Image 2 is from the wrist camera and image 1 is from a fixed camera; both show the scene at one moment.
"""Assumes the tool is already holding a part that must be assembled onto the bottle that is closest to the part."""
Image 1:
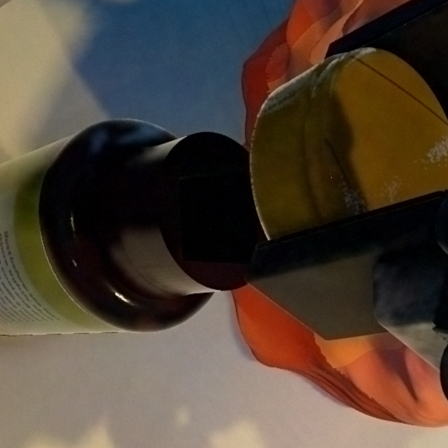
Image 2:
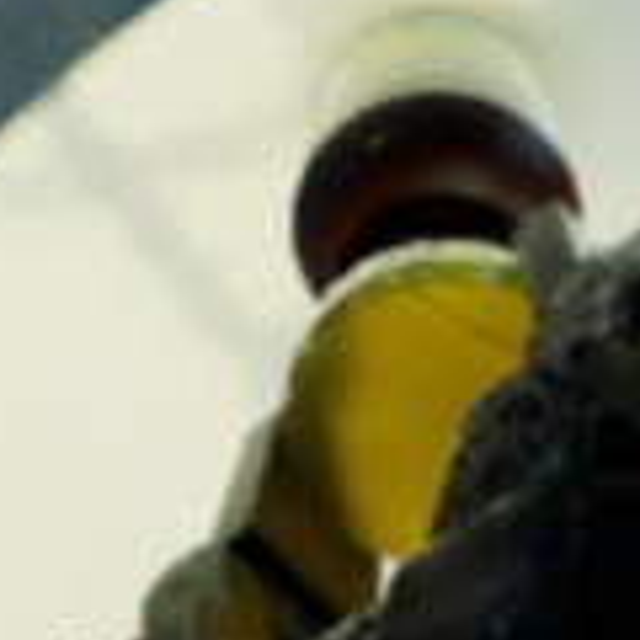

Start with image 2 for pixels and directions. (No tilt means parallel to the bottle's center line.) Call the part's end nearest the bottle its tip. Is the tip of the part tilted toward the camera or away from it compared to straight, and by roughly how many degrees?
Away from the camera, 6°
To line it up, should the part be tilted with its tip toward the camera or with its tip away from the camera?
Tilt it 6° with its tip toward the camera.
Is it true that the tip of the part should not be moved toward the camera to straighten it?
No
